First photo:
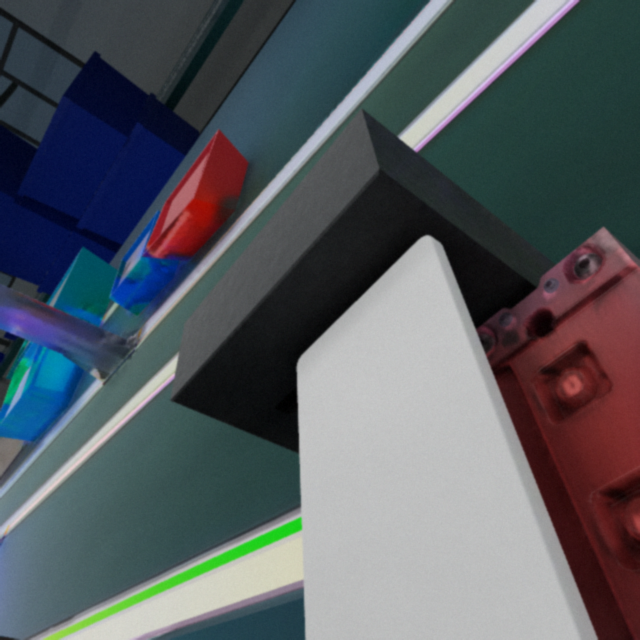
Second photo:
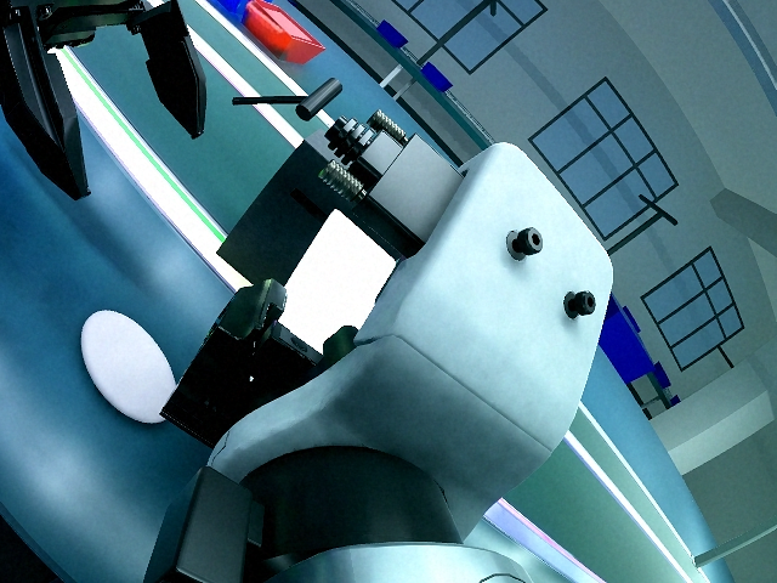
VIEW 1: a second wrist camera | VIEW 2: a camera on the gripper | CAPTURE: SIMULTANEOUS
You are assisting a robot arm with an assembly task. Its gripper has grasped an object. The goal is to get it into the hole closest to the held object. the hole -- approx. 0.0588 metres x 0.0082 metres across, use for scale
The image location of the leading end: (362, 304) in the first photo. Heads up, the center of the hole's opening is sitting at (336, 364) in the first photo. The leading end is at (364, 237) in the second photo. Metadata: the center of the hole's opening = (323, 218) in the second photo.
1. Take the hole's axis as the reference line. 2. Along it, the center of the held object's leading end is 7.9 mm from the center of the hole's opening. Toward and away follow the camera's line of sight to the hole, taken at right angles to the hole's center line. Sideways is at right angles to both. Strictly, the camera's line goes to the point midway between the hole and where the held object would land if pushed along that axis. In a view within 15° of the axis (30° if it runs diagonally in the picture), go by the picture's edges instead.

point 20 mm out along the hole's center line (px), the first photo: (341, 412)
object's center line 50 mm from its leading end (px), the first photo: (389, 456)
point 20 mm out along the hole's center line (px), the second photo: (314, 230)
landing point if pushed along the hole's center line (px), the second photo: (366, 232)
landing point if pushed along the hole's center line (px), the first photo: (359, 286)
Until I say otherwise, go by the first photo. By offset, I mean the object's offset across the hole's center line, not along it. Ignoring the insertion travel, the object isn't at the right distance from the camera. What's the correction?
Move it farther from the camera.
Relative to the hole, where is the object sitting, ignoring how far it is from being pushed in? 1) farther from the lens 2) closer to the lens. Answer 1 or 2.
2
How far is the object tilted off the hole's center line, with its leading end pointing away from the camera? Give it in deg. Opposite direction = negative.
0
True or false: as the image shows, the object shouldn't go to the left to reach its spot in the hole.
False
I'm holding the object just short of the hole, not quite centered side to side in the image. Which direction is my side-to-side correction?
Leftward.
